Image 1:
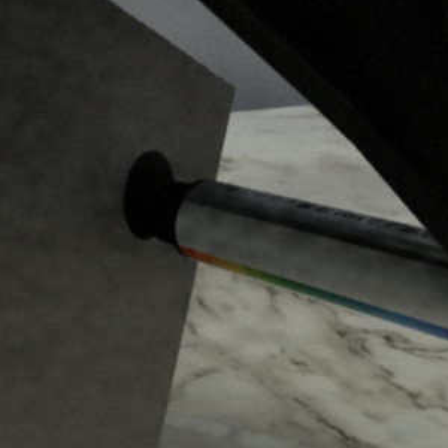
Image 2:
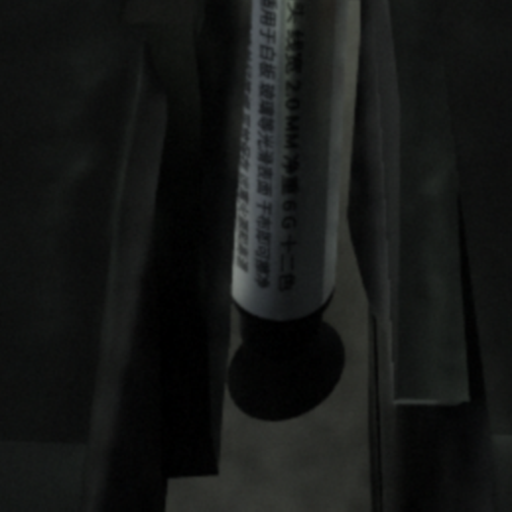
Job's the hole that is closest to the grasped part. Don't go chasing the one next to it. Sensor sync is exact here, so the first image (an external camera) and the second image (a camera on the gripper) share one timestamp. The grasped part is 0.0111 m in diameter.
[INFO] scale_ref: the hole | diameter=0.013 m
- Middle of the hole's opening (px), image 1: (149, 195)
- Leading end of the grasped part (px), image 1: (169, 211)
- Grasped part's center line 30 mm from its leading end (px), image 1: (336, 256)
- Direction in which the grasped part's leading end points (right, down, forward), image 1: [-0.56, -0.28, 0.78]
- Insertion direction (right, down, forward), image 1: [-0.77, -0.18, 0.62]
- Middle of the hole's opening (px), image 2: (286, 366)
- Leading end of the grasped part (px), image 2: (280, 329)
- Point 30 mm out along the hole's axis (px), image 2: (208, 163)
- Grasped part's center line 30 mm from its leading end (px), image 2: (286, 109)
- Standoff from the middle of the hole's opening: 3.5 mm
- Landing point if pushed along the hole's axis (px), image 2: (288, 351)
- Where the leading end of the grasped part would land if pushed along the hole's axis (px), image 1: (149, 208)

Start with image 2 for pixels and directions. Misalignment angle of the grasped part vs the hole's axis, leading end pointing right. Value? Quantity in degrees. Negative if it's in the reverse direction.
-16

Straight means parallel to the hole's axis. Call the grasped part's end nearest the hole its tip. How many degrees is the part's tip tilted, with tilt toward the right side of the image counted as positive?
-16°

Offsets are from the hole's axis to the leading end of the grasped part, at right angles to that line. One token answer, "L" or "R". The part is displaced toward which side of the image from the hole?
R

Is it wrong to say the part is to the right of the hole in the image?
No

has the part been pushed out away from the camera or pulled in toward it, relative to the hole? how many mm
pushed out away from the camera, 1.7 mm

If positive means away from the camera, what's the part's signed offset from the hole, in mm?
+1.7 mm

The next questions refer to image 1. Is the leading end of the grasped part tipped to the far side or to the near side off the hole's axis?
Far side

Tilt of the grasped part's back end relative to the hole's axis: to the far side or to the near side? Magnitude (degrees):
Near side, 15°

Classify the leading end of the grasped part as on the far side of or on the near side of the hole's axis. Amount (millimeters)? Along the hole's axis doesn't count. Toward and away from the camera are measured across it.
Far side, 0.3 mm
